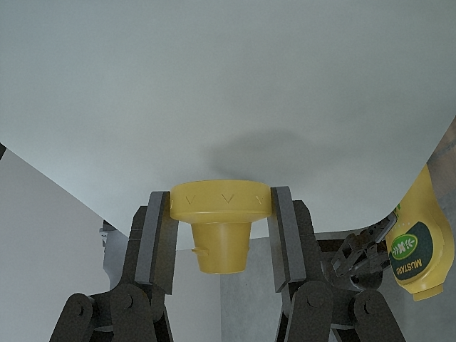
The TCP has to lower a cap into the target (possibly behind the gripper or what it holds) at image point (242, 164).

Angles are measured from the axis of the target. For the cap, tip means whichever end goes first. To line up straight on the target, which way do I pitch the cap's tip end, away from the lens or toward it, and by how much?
Away from the lens, 18°

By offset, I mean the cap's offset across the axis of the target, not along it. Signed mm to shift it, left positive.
-10 mm

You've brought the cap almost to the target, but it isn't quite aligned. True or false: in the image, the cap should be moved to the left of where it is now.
False

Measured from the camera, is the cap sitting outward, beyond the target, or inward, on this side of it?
Outward

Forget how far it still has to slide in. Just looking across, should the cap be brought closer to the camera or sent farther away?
closer

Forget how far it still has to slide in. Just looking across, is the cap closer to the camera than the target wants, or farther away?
farther away
